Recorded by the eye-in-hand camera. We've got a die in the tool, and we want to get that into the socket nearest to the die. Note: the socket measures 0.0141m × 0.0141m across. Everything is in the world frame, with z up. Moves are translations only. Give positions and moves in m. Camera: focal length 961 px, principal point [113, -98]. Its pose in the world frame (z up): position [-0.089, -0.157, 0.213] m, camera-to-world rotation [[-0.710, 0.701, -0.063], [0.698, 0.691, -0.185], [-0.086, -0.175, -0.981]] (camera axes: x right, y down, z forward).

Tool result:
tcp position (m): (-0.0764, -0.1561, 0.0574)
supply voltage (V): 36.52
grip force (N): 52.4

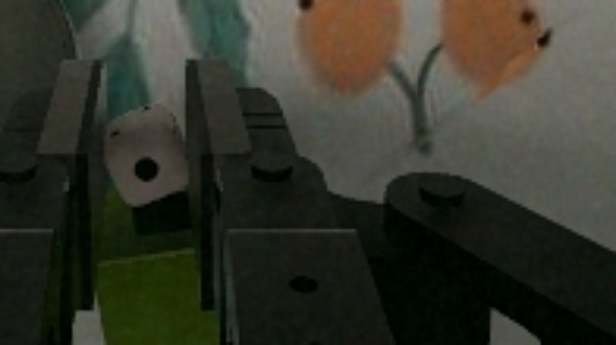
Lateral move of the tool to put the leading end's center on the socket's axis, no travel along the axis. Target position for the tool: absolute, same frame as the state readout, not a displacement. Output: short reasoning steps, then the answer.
Now at (-0.0764, -0.1561, 0.0574)
Move by (-0.0013, 0.0001, -0.0020)
x: -0.0764 - 0.0013 = -0.0777
y: -0.1561 + 0.0001 = -0.1560
z: 0.0574 - 0.0020 = 0.0554
Answer: (-0.0777, -0.1560, 0.0554)

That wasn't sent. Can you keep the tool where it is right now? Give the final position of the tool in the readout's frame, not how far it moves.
(-0.0764, -0.1561, 0.0574)
